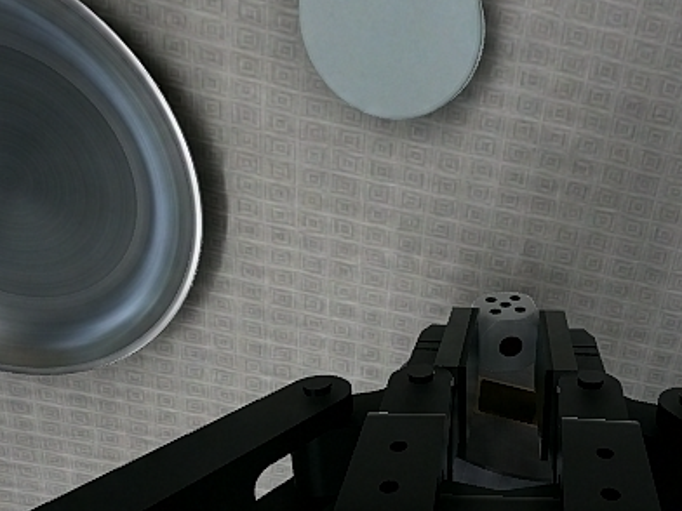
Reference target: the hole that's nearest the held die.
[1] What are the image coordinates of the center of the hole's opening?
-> [511, 401]

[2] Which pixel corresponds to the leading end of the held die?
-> [504, 356]

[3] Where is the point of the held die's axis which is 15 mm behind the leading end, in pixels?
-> [505, 309]

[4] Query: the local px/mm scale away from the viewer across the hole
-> 1.8

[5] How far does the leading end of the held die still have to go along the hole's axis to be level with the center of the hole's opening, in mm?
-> 12 mm

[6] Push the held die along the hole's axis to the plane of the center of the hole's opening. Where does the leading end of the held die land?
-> [492, 393]

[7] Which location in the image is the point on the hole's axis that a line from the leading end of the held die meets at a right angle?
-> [523, 365]

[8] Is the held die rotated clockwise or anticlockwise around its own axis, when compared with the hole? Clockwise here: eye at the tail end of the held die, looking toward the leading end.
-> anticlockwise

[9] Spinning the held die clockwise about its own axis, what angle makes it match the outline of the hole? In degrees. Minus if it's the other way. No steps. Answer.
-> 13

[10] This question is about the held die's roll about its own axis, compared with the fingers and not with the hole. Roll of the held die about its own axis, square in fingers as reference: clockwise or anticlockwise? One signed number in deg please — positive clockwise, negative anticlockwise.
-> -13

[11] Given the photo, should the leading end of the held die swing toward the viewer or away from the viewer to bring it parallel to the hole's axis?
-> toward

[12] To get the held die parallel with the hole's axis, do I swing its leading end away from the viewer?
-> no

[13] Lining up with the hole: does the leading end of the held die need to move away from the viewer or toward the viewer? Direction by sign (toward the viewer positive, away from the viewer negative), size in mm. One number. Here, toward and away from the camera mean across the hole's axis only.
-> 1

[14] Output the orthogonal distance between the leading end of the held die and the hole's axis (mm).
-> 6 mm
